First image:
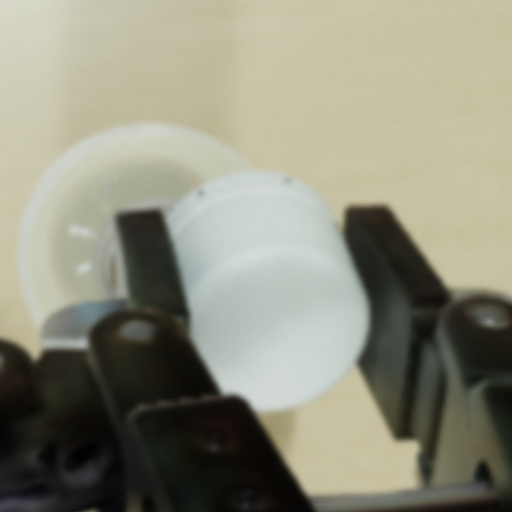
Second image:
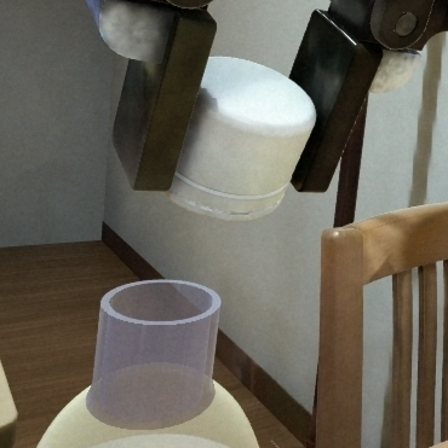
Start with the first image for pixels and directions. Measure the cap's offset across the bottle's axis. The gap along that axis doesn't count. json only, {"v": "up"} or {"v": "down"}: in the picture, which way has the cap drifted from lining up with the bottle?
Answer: {"v": "up"}
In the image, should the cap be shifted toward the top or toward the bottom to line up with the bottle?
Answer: Toward the bottom
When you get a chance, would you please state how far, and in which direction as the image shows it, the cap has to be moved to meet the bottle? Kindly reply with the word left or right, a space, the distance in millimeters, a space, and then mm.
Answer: left 11.4 mm
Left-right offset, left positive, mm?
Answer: -11.4 mm
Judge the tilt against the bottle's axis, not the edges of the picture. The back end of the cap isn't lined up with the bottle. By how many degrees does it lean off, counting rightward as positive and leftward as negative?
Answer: +3°
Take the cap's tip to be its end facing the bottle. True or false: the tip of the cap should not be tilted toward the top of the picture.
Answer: True
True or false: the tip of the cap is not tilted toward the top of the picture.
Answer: False
